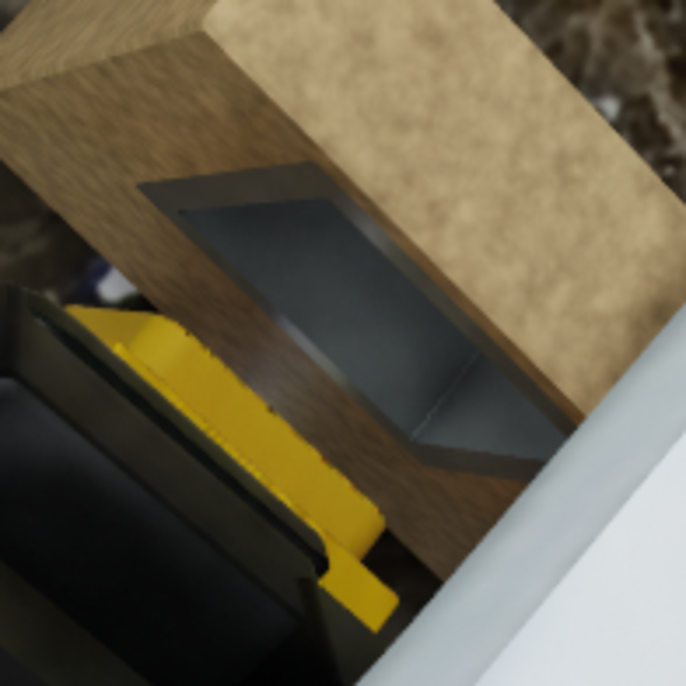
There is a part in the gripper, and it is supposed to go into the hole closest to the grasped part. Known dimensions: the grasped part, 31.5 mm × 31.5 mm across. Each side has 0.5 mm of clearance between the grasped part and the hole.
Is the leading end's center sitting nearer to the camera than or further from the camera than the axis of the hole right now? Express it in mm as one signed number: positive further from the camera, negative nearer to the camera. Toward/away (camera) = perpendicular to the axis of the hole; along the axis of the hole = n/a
-2.6

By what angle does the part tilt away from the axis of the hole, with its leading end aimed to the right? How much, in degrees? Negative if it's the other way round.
-1

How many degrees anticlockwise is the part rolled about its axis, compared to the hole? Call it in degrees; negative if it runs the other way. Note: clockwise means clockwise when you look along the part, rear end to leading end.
-1

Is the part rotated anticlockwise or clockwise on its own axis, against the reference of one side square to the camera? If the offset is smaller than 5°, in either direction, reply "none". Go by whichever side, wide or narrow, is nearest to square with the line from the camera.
Clockwise

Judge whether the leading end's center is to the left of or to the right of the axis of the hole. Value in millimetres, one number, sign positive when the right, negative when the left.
-5.9

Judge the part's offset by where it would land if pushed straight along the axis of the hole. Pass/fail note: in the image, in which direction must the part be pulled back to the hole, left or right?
Right
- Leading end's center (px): (222, 410)
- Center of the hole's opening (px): (374, 332)
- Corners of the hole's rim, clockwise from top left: (176, 210), (326, 197), (598, 468), (413, 442)
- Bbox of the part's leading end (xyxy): [58, 301, 402, 529]
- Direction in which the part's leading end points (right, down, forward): [0.61, -0.74, 0.28]
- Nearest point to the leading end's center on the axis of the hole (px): (273, 459)
